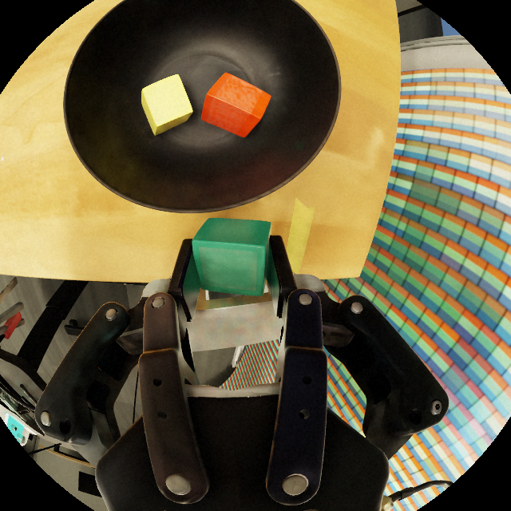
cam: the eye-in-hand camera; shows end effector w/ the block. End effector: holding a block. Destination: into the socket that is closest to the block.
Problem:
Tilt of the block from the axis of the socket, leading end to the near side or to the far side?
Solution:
far side
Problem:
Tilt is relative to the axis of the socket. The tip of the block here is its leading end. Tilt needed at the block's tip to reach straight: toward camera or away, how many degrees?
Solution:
Toward, 10°
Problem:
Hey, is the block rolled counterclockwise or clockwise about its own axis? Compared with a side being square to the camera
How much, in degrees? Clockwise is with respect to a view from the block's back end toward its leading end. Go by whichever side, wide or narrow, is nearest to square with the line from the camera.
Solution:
clockwise, 11 degrees
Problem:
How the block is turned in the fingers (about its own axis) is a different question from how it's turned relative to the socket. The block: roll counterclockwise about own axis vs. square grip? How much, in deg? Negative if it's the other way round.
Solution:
-10
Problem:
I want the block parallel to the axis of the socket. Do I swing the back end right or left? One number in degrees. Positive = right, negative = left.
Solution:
-1
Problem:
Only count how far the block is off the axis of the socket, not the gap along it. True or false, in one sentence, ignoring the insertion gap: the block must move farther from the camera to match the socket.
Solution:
True, it must move farther from the camera.
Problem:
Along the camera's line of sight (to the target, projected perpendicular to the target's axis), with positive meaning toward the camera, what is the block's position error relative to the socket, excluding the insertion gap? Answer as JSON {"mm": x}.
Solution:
{"mm": 3.3}
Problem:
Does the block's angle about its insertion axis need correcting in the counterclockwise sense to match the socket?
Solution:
Yes.
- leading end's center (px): (236, 280)
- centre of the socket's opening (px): (236, 283)
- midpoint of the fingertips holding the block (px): (232, 250)
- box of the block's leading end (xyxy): [200, 264, 267, 298]
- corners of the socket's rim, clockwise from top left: (204, 275), (260, 269), (271, 291), (206, 300)
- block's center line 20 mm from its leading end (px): (235, 252)
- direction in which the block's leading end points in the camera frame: [-0.04, 0.80, 0.60]
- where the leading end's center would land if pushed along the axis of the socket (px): (236, 286)
